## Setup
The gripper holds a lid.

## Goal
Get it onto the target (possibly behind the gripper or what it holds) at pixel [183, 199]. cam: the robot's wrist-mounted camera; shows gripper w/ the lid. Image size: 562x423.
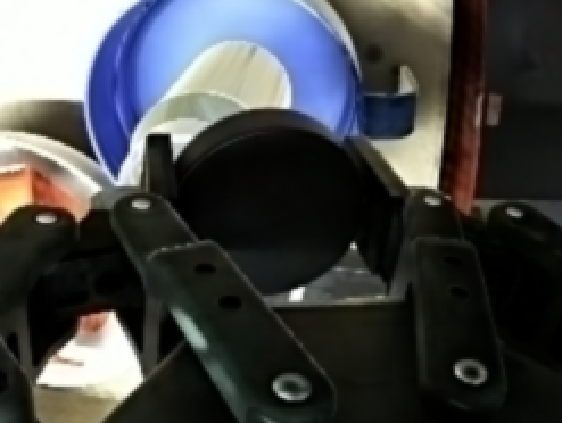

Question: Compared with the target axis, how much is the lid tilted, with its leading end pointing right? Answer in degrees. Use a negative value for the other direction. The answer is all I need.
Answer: -17

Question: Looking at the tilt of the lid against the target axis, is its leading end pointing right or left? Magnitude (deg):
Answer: Left, 17°

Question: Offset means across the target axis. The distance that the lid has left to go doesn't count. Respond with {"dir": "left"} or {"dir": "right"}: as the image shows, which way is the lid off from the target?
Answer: {"dir": "right"}

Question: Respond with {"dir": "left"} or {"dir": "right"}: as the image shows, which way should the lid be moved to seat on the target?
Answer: {"dir": "left"}

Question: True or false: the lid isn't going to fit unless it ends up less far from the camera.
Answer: False

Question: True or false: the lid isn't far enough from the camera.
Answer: True

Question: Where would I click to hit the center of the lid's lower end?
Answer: (261, 196)

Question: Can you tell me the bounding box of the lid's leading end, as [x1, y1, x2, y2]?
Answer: [164, 107, 353, 272]

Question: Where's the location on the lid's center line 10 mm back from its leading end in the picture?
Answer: (267, 217)

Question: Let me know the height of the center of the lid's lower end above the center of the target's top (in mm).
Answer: 9.7 mm

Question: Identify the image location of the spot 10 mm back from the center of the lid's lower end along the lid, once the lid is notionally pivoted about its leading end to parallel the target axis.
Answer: (256, 214)

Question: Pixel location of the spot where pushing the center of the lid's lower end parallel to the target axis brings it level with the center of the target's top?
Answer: (265, 180)
